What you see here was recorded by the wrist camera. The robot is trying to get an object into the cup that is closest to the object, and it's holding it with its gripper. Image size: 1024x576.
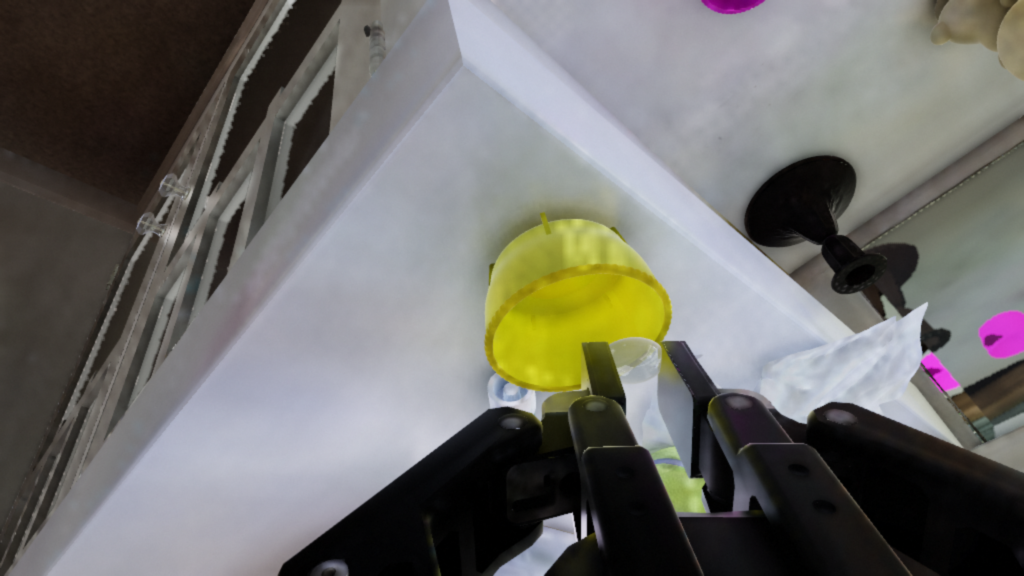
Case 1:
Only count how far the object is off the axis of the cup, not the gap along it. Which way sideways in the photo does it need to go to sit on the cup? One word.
left
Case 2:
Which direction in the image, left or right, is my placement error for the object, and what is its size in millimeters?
Right, 13 mm
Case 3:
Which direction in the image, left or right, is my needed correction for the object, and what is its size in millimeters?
Left, 13 mm
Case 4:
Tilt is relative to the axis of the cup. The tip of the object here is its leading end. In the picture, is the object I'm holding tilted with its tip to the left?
No
